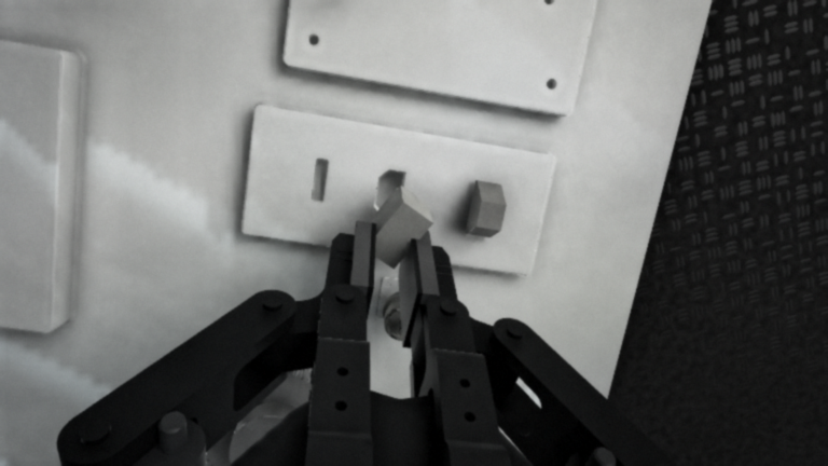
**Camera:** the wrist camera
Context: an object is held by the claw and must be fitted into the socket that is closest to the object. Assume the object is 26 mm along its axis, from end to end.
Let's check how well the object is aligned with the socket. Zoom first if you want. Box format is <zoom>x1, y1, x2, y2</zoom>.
<zoom>310, 130, 430, 250</zoom>
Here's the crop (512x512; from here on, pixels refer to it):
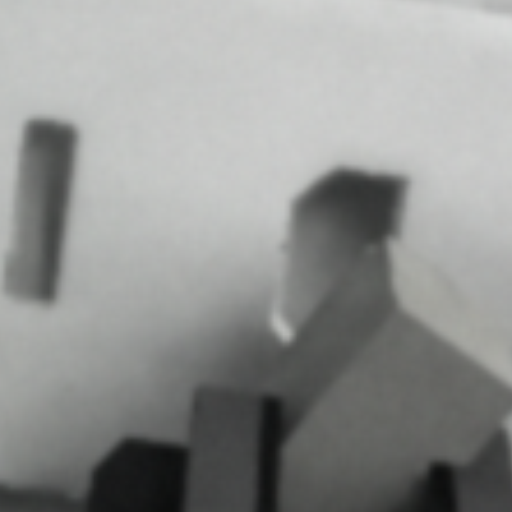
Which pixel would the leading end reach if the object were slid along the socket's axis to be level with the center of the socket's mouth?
(355, 308)
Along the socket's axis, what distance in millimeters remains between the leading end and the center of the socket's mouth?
Unclear from nearly end-on: probably 0 to 16 mm. A side view would settle it.
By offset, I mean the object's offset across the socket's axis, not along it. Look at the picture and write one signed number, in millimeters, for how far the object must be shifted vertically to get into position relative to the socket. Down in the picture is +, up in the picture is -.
-3.4 mm
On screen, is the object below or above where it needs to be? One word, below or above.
below
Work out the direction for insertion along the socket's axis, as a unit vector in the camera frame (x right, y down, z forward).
[-0.07, -0.21, 0.98]
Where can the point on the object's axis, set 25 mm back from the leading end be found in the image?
(376, 449)
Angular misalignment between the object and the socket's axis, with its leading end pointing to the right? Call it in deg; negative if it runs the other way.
-1
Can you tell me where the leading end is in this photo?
(360, 327)
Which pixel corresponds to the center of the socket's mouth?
(336, 271)
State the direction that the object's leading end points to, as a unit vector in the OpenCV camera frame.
[-0.08, -0.42, 0.90]
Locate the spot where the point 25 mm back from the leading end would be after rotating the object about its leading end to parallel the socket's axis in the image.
(371, 380)
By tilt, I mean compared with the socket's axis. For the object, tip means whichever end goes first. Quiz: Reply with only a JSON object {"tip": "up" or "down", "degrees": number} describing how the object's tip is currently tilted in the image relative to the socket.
{"tip": "up", "degrees": 13}
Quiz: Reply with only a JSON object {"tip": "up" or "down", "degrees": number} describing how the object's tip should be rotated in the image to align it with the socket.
{"tip": "down", "degrees": 13}
